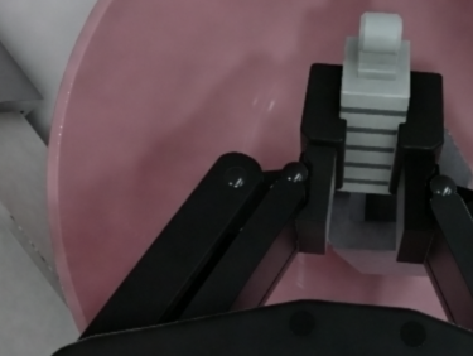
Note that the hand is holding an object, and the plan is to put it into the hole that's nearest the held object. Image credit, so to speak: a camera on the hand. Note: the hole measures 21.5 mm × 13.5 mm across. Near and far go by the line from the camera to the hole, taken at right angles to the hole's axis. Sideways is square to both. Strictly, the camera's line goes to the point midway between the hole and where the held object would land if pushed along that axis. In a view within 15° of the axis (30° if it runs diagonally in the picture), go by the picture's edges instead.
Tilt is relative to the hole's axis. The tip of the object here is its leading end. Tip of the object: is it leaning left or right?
Left.

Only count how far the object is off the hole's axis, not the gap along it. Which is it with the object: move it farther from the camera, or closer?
Move it closer to the camera, 4 mm.

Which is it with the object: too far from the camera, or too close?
Too far from the camera, 4 mm.

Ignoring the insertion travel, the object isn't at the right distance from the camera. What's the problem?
It's too far from the camera.

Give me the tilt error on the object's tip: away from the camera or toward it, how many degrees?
Toward the camera, 13.5°

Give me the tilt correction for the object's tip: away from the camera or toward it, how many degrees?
Away from the camera, 13.5°

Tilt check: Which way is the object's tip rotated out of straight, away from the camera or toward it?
The tip is rotated 13.5° toward the camera.

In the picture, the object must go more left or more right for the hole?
More right

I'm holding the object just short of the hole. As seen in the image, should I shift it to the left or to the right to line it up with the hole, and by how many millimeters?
To the right, 1 mm
